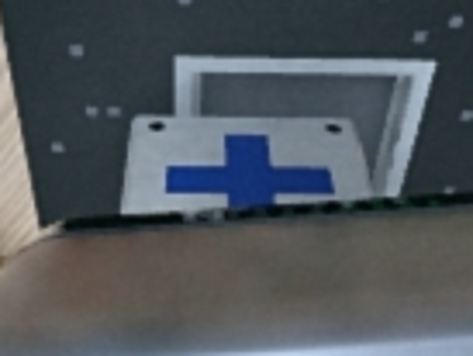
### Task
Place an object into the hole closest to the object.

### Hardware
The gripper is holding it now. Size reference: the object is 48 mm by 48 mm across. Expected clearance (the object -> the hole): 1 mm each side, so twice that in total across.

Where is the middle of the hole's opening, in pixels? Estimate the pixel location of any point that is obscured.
[293, 158]
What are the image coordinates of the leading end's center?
[240, 202]
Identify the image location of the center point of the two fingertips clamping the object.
[247, 236]
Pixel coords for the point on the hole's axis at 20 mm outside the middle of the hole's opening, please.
[301, 216]
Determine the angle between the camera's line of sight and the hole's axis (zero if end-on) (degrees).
42
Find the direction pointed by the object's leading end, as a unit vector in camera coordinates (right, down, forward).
[-0.04, -0.66, 0.75]
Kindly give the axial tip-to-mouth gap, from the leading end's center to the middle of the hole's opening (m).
0.0145
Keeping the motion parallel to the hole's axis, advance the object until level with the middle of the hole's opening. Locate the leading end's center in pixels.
[237, 161]
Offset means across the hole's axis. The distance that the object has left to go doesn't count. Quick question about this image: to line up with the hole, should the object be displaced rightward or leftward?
It should be displaced rightward.
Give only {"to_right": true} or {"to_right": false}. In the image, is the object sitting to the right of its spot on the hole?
{"to_right": false}
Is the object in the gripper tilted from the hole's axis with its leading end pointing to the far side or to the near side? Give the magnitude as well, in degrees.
7° to the far side
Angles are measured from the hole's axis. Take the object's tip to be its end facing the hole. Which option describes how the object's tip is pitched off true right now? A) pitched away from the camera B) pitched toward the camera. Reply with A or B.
A
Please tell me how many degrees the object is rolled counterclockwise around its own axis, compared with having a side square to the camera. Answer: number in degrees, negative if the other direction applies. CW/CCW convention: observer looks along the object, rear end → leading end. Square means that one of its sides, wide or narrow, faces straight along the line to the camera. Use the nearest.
-5
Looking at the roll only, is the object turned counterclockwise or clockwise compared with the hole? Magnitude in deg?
1° counterclockwise
